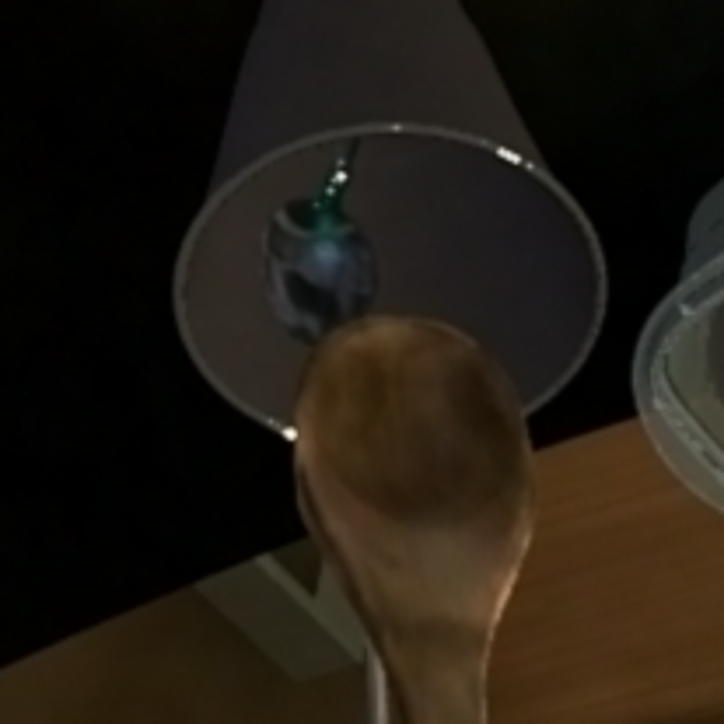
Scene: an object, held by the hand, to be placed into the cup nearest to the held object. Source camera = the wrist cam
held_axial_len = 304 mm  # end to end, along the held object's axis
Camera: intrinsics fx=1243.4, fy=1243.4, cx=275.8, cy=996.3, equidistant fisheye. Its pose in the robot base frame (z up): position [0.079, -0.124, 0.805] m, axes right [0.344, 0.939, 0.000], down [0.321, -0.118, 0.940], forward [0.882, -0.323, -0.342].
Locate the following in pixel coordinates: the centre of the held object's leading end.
(398, 326)
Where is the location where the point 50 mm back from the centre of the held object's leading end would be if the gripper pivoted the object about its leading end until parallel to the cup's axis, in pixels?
(414, 488)
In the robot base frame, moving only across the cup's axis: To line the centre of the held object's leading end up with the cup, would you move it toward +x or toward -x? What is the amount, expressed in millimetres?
+x, 4 mm
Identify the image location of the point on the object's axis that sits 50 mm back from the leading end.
(417, 481)
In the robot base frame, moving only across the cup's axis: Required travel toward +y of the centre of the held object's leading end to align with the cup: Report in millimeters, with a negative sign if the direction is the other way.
-2
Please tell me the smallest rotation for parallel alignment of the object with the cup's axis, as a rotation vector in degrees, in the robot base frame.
[1, 2, 0]
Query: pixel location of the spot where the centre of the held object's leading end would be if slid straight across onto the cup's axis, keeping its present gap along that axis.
(395, 341)
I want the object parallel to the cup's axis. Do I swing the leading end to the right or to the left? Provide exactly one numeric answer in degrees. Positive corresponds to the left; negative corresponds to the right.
-1
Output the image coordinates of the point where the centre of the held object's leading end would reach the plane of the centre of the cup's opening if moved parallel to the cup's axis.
(395, 292)
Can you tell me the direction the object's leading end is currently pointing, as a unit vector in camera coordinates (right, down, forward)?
[-0.01, -0.93, 0.38]
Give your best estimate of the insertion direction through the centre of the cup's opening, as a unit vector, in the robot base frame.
[0.00, 0.00, -1.00]
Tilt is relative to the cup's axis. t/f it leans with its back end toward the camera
true
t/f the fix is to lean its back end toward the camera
false
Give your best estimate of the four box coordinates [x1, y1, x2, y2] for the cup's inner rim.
[182, 135, 598, 450]
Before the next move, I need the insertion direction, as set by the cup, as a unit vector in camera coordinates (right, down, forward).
[0.00, -0.94, 0.34]
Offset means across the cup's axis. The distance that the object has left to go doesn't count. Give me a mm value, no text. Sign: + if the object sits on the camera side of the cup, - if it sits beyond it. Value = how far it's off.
4
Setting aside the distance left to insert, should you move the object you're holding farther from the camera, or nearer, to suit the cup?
Farther
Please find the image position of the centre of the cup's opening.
(392, 308)
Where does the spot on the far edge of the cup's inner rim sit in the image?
(406, 449)
